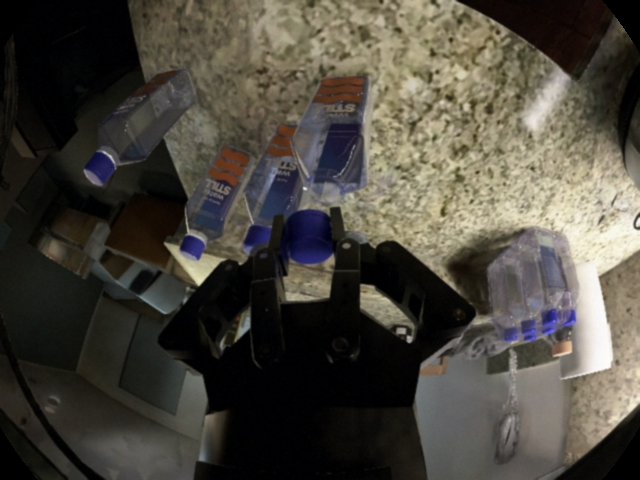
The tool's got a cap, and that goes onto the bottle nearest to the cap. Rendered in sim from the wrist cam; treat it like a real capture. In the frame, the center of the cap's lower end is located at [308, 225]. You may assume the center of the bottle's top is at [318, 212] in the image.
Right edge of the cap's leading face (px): [331, 226]
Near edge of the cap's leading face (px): [311, 209]
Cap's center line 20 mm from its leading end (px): [310, 250]
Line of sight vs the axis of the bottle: 54°
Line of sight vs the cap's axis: 51°
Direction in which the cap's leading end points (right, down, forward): [-0.06, -0.81, 0.58]
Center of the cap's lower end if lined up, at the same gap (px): [314, 227]
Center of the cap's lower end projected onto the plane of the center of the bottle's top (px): [312, 210]
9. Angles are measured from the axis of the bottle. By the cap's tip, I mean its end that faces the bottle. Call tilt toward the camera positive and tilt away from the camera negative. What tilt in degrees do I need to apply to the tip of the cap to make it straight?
+7°
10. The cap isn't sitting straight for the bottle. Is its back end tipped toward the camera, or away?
Toward
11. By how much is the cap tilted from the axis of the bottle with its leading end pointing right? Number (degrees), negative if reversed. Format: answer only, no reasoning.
-13
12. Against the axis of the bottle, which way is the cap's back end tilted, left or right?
Right
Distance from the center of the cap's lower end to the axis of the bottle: 4.4 mm
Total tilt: 15°
